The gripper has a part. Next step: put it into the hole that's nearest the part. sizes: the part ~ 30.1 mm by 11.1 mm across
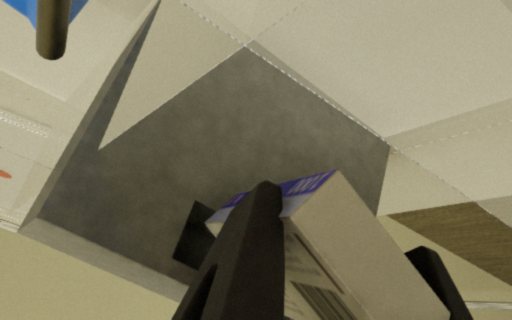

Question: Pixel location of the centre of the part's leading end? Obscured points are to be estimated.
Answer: (257, 253)

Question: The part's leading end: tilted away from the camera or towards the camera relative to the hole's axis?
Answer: Away

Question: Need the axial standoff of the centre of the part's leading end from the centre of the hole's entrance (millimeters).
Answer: 8.6

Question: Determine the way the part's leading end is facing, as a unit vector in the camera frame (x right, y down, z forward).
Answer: [-0.33, 0.14, 0.93]

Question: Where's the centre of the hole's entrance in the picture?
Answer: (238, 256)

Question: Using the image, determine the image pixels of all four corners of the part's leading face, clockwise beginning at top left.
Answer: (203, 223), (235, 194), (307, 282), (278, 313)

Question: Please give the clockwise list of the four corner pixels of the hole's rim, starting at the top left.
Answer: (195, 199), (295, 254), (280, 309), (171, 258)

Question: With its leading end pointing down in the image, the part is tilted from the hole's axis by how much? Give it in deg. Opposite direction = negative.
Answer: -5

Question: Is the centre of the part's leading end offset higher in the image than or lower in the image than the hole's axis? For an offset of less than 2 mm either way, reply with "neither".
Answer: neither

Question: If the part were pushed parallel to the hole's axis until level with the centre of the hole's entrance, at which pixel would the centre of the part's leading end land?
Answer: (239, 256)

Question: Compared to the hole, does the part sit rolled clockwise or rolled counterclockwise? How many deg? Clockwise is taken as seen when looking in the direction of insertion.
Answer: 24° clockwise

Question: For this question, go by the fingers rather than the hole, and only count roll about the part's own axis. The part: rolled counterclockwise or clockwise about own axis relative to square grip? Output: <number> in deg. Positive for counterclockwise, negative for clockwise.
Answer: -29

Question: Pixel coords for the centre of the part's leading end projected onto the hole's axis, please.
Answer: (256, 254)

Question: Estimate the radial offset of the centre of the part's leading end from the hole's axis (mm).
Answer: 0.2

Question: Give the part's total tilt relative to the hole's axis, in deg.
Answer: 16
